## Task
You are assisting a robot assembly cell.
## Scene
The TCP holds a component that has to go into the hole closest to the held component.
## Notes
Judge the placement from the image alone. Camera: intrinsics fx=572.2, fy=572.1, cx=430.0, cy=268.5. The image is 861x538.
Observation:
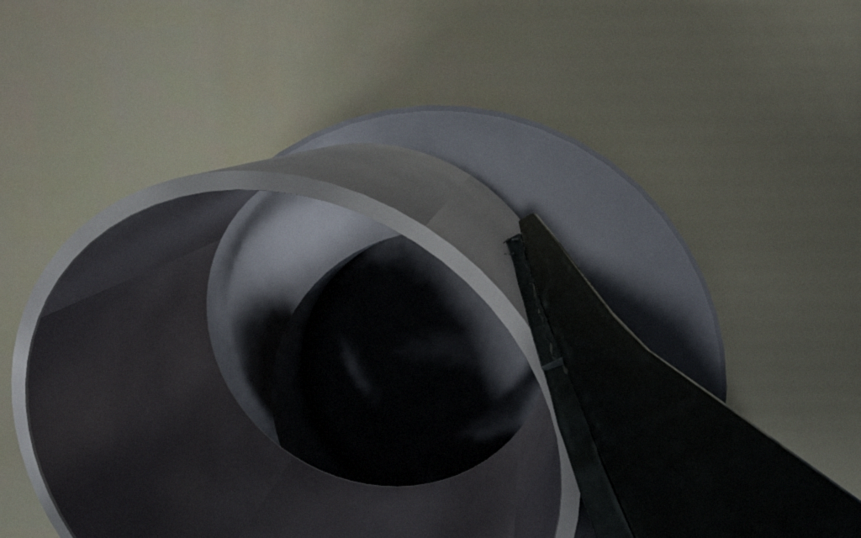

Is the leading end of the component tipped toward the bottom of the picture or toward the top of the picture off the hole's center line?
Up
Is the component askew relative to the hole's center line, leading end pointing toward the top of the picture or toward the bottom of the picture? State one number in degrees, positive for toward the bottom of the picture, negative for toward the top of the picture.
-11
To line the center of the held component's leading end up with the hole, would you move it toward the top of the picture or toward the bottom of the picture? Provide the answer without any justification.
Down
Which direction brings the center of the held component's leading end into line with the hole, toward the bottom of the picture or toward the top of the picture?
Down
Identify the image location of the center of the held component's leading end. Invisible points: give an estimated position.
(370, 334)
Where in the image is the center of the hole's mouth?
(436, 398)
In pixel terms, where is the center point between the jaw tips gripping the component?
(329, 363)
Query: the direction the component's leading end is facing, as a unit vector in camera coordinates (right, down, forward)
[0.17, -0.28, 0.95]
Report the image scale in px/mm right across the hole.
4.1
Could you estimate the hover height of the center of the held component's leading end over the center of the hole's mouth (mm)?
15 mm
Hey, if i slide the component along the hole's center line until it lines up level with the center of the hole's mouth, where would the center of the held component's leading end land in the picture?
(378, 321)
